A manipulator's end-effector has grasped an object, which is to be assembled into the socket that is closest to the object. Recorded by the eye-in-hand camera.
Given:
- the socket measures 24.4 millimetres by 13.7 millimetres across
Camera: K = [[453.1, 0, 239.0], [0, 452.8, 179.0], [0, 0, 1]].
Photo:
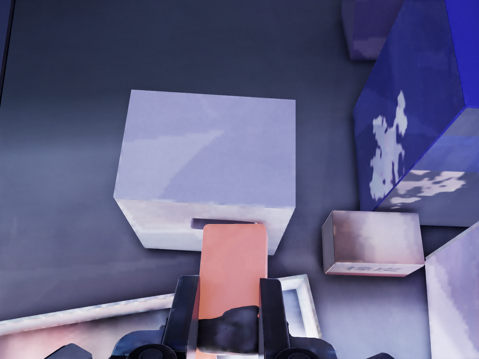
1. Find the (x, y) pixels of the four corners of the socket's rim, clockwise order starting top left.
(188, 217), (257, 221), (255, 232), (191, 229)
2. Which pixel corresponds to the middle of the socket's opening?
(223, 225)
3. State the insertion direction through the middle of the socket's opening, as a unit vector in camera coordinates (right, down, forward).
[0.05, -0.92, 0.39]
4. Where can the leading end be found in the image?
(236, 227)
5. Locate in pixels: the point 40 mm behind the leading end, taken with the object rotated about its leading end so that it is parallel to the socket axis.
(229, 344)
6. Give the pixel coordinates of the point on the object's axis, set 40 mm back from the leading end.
(230, 344)
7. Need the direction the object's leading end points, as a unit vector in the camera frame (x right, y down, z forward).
[0.04, -0.89, 0.45]
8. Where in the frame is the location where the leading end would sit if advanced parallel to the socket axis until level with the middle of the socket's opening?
(236, 225)
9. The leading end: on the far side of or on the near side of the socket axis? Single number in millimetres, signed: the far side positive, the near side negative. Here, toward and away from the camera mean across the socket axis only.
-1.3
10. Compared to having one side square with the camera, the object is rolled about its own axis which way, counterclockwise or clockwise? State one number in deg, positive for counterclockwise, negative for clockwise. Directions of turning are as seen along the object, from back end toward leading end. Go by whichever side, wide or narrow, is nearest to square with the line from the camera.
9
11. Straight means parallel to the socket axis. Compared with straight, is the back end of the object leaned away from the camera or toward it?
Toward the camera
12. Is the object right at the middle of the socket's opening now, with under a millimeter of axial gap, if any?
Yes
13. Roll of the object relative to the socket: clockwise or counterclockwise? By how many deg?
Counterclockwise, 10°
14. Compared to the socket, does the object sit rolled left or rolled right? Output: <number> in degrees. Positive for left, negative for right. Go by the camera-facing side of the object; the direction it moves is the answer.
10
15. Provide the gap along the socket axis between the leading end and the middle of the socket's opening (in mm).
1.0 mm
